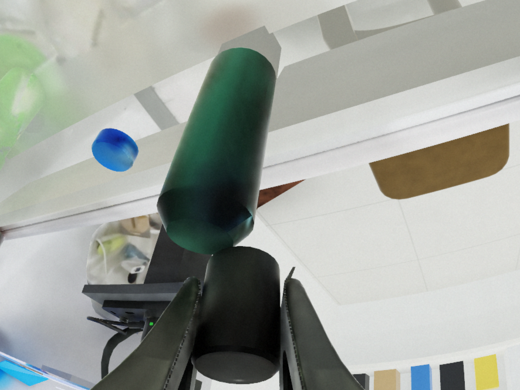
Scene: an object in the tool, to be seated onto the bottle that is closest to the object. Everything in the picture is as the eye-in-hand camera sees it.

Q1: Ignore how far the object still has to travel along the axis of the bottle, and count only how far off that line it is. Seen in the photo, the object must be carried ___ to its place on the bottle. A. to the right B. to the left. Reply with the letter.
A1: B
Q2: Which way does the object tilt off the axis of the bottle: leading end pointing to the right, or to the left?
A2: Left
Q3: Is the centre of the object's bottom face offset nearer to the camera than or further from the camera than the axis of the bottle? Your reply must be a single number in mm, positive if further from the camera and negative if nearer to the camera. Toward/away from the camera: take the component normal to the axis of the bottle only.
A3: 7
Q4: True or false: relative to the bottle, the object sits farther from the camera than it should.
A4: True
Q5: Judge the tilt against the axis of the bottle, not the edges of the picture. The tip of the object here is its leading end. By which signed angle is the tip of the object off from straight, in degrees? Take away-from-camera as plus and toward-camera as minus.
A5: +15°
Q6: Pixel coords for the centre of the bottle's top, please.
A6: [199, 237]
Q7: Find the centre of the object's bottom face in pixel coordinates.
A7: [243, 270]
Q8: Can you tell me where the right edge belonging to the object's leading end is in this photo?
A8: [279, 276]
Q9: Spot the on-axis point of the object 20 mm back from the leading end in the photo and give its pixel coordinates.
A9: [238, 329]
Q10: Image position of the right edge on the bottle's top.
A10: [235, 245]
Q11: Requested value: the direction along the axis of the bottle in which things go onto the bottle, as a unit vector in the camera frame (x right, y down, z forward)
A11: [0.13, -0.69, 0.71]
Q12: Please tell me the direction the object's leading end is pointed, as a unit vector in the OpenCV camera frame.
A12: [0.04, -0.49, 0.87]
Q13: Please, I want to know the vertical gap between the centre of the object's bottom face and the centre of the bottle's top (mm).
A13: 4
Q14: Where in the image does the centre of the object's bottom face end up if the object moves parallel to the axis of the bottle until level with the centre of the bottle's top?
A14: [245, 259]
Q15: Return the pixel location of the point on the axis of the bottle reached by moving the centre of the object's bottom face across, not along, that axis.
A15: [196, 249]
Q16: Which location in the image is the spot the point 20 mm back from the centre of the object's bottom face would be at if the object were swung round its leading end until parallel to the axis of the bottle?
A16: [232, 336]
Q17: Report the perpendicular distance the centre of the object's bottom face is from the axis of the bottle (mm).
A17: 16
